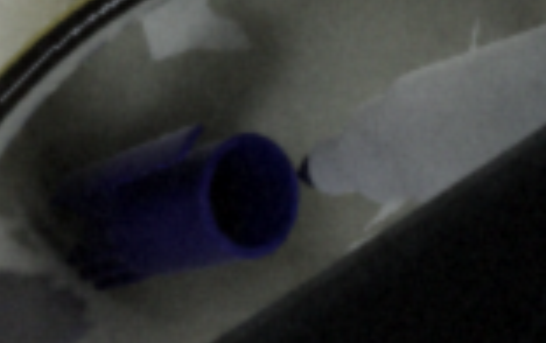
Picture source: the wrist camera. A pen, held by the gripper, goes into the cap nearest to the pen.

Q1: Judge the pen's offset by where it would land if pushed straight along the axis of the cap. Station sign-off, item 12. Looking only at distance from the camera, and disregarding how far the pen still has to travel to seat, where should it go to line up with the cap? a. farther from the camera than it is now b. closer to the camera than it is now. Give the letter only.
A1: b
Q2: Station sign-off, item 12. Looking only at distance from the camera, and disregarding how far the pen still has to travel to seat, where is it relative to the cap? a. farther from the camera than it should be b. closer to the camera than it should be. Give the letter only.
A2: a
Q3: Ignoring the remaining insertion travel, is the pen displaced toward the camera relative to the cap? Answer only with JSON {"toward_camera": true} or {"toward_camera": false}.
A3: {"toward_camera": false}
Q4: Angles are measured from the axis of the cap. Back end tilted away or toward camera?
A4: toward
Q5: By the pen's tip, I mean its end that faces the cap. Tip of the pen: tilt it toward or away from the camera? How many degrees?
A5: Toward, 5°
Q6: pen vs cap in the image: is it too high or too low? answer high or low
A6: high
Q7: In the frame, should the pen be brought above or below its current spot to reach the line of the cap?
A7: Below
